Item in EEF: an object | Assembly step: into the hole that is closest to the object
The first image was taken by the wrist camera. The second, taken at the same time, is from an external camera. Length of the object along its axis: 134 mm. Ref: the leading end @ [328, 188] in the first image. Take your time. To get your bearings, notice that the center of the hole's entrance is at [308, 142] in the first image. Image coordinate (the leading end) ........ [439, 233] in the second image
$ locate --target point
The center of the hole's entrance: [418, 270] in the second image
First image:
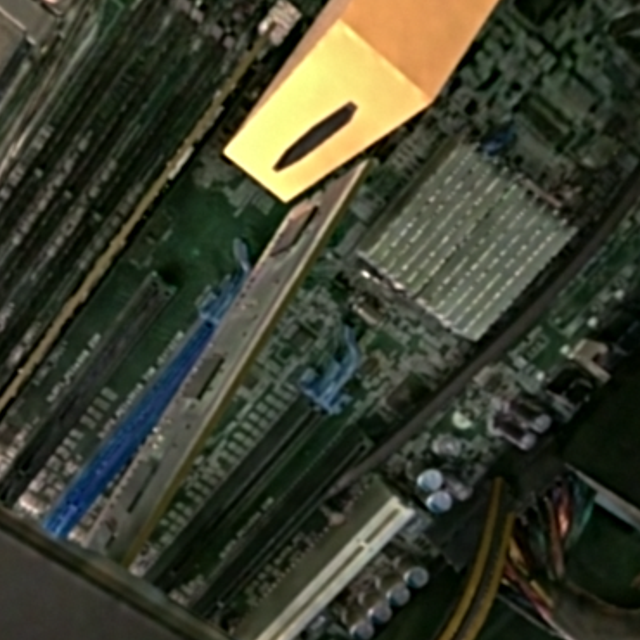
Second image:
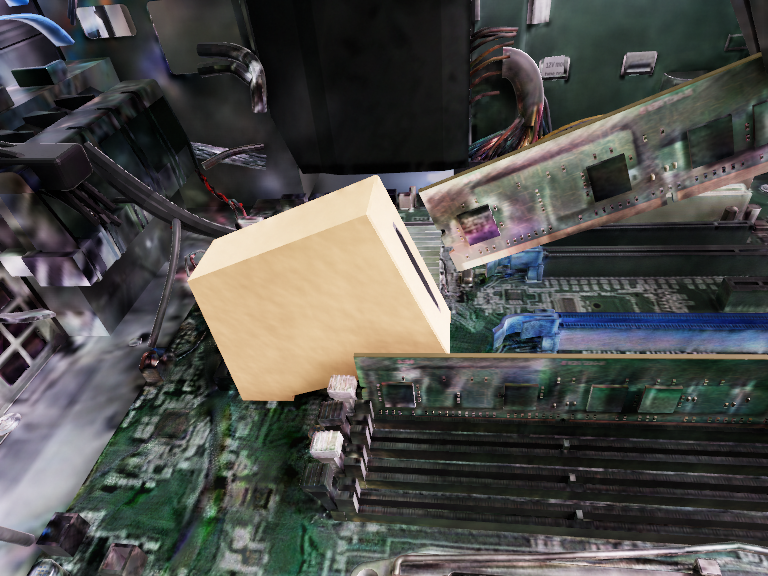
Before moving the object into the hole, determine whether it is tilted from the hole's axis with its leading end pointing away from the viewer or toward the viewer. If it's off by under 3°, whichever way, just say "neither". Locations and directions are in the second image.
neither
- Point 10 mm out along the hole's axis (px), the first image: [284, 178]
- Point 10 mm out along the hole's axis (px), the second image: [450, 260]
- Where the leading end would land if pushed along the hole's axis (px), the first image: [349, 156]
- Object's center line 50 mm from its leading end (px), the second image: [616, 168]
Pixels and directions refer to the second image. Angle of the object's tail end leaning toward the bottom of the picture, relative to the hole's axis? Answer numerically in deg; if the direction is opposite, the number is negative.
-1
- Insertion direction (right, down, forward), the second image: [-0.89, 0.27, 0.36]
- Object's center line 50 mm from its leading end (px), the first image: [202, 392]
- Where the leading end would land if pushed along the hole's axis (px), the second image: [413, 241]
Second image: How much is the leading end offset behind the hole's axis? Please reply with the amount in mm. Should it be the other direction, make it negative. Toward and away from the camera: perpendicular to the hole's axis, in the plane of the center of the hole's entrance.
3.9
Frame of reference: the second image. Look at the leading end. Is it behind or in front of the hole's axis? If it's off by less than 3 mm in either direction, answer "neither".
Behind
